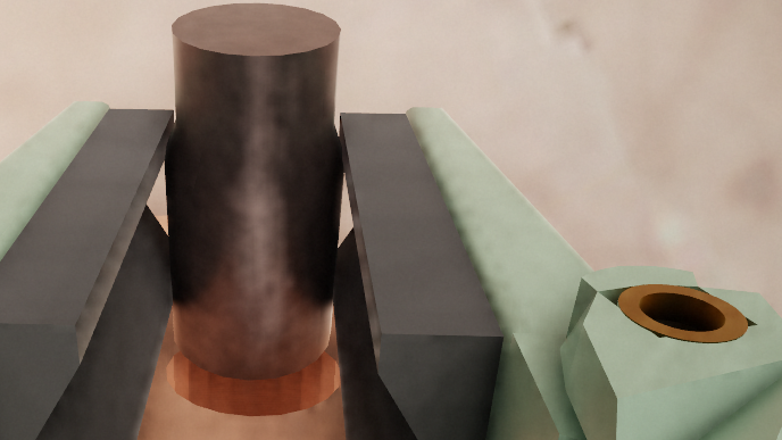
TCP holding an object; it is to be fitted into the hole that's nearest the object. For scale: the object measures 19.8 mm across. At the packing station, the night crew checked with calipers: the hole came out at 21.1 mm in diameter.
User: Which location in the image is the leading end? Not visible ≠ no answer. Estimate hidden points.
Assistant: [252, 328]
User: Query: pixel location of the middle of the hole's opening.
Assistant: [253, 370]
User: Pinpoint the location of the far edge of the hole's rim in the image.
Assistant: [254, 332]
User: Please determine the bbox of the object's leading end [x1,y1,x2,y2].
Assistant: [173, 283, 330, 380]
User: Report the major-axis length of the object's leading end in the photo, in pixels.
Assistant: 158
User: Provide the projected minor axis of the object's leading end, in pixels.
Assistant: 96
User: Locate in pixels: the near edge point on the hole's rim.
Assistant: [252, 416]
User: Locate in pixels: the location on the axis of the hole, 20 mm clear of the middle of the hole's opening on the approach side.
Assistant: [257, 212]
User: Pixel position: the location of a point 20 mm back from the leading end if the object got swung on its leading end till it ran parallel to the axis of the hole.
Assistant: [255, 174]
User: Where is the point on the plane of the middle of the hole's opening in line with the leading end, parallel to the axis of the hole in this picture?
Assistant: [251, 349]
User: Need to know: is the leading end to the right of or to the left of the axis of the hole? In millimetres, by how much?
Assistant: 0 mm
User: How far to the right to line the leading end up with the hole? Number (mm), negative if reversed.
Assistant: 0
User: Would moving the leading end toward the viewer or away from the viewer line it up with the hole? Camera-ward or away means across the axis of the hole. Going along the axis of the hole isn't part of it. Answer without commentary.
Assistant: toward
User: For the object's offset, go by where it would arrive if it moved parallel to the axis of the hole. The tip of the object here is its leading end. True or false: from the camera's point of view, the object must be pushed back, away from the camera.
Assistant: False
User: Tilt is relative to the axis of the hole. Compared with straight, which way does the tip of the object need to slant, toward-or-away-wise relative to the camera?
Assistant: Toward the camera
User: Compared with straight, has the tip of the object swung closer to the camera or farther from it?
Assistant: farther
